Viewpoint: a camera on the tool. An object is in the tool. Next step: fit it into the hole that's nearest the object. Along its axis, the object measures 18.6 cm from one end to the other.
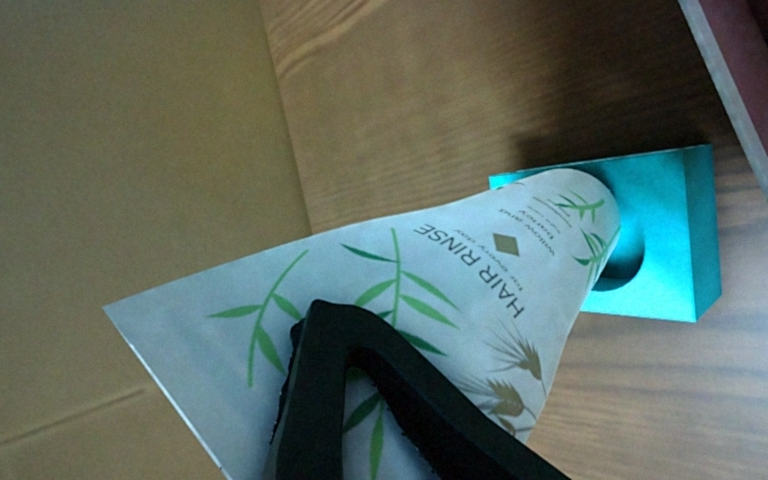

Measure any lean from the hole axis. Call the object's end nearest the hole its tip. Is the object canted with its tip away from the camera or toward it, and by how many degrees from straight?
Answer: Tip away from the camera, 9°
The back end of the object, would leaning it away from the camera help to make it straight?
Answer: Yes
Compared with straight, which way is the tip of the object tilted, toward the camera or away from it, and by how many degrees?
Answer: Away from the camera, 9°
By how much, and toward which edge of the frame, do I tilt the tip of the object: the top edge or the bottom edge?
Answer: 6° toward the bottom edge
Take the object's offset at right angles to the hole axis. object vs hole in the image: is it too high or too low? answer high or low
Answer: high
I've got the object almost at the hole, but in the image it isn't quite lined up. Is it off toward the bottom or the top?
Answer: top
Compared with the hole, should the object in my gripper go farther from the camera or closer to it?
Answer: It should go closer to the camera.
